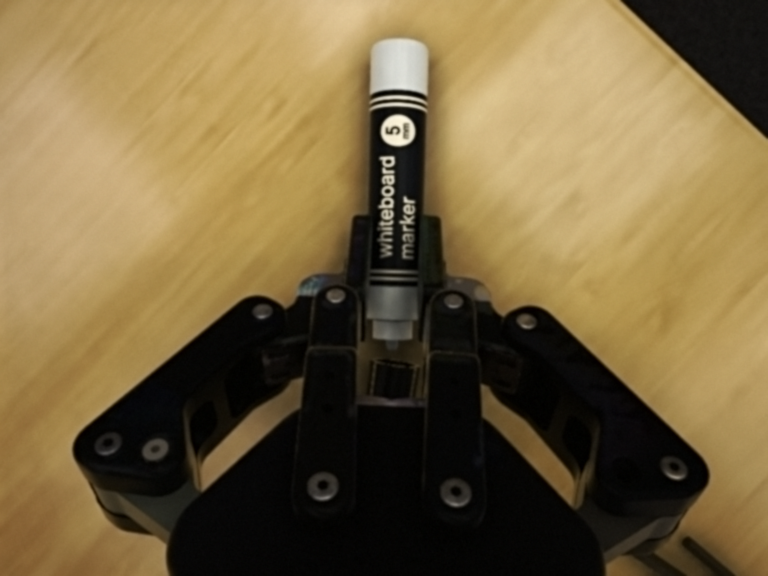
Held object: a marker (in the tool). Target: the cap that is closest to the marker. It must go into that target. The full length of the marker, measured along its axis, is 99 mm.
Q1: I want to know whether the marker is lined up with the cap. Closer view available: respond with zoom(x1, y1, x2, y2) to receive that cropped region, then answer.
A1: zoom(260, 230, 480, 450)
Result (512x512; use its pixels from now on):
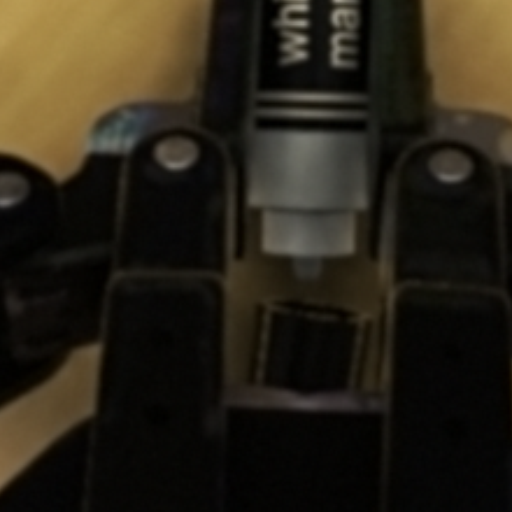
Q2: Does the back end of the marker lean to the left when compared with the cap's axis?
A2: yes
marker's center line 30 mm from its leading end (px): (312, 69)
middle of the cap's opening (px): (314, 308)
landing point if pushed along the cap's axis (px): (303, 305)
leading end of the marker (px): (307, 281)
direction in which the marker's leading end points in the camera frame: [-0.03, 1.00, 0.01]
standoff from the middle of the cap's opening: 3.5 mm
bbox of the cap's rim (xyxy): [267, 299, 361, 318]
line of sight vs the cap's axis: 83°
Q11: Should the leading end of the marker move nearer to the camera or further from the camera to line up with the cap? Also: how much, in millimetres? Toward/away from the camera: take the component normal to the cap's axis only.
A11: Can't tell exactly from this view: probably between 7.0 mm nearer and 4.0 mm further. I'd look again from closer, or from another side.
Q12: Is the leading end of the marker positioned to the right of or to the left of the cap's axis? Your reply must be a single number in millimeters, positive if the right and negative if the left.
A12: -1.6
